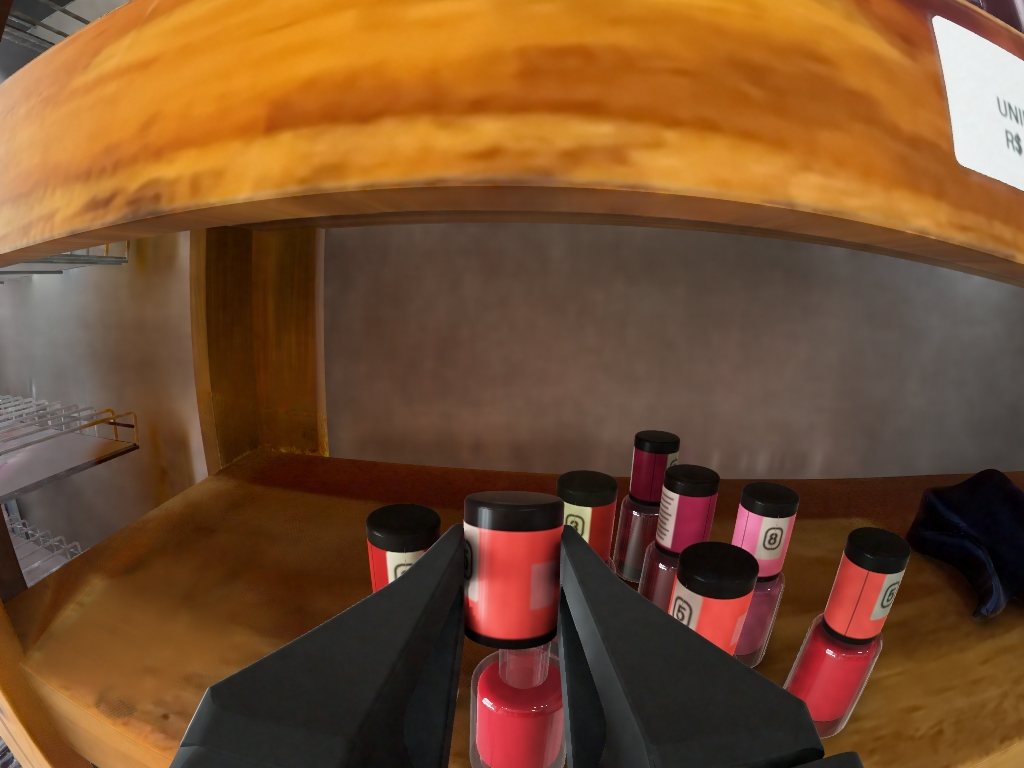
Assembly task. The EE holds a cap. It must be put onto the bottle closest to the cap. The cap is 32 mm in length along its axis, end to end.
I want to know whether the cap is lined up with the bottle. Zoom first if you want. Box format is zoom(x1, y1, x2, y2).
zoom(320, 400, 670, 750)
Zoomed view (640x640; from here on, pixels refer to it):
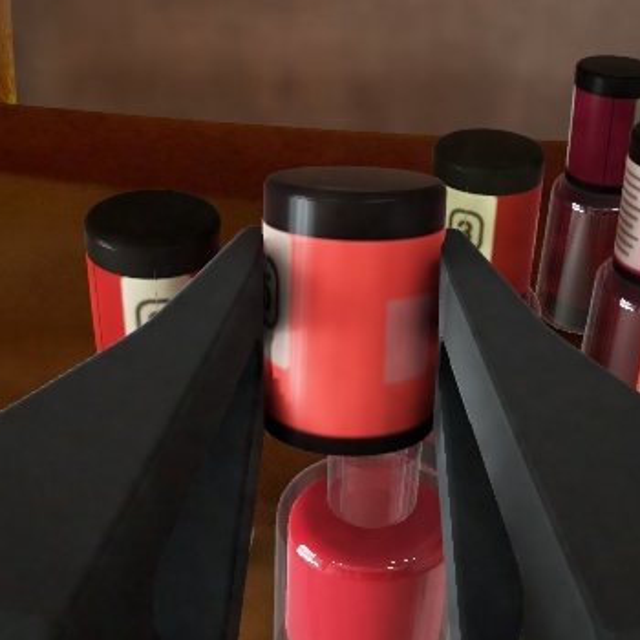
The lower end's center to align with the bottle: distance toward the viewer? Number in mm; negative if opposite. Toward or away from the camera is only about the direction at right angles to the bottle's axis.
-8.0
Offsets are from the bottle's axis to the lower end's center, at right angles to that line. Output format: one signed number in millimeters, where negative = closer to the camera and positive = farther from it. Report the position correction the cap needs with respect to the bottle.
8.0
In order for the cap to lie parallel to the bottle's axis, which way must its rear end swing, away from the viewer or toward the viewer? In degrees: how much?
toward, 15°
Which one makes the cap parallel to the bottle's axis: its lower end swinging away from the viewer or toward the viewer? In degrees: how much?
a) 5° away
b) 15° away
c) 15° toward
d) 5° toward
b
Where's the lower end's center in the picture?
(347, 419)
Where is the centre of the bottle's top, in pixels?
(375, 440)
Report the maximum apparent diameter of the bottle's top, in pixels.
94 px
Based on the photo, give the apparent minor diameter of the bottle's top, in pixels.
58 px
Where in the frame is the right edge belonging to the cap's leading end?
(433, 422)
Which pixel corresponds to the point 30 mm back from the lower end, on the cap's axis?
(355, 192)
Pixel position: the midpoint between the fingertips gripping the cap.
(352, 265)
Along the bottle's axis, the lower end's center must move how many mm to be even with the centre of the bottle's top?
10.2 mm
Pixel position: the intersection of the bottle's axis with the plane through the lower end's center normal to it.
(378, 384)
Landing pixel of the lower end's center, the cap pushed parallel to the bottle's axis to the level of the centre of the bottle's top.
(345, 476)
